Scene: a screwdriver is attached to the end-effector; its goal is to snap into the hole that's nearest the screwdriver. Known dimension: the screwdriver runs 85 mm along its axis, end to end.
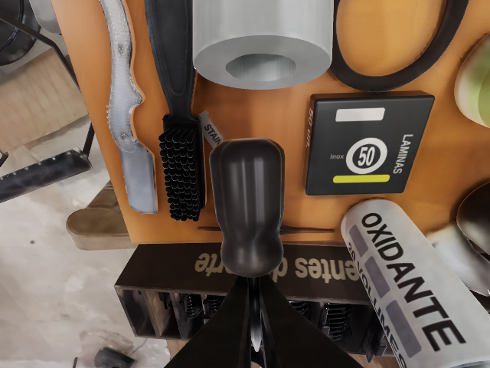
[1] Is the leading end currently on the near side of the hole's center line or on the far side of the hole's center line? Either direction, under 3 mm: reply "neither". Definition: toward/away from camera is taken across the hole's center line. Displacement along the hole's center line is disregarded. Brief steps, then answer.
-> Leading end at (246, 138), hole at (261, 69)
Gap along the axis ≈ 26.9 mm
Pushed straight in, it lands at (247, 56)
Its miss has a component of 13.2 px to the near side
Scale that way ≈ 1.18 px/mm
Offset = 13.2 / 1.18 = 11.2 mm
=> near side

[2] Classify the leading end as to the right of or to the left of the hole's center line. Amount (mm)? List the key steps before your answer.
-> Leading end at (246, 138), hole at (261, 69)
Gap along the axis ≈ 26.9 mm
Pushed straight in, it lands at (247, 56)
Its miss has a component of 14.1 px left
Scale that way ≈ 2.87 px/mm
Offset = 14.1 / 2.87 = 4.9 mm
=> 4.9 mm left

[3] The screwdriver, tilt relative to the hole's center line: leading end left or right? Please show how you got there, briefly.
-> Leading end at (246, 138)
50 mm back along its center line: (253, 273)
If it were straight, that would be at (244, 285)
The difference has a component of 8.1 px right
At about 2.78 px/mm, that's 8.1 / 2.78 = 2.9 mm
Its tail end leans asin(2.9 / 50) = 3° that way, so its leading end points left
=> left

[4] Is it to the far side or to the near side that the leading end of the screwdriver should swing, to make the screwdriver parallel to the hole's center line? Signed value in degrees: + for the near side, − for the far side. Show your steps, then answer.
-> Leading end at (246, 138)
50 mm back along its center line: (253, 273)
If it were straight, that would be at (244, 285)
The difference has a component of 10.0 px to the far side
At about 1.17 px/mm, that's 10.0 / 1.17 = 8.5 mm
Its tail end leans asin(8.5 / 50) = 10° that way, so its leading end points to the near side
=> -10

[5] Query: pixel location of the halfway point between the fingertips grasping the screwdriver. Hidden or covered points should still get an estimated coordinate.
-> (253, 281)

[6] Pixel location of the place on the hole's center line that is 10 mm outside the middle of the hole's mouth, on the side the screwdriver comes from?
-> (260, 96)

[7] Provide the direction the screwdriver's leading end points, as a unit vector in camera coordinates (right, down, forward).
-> [-0.05, -0.97, -0.22]
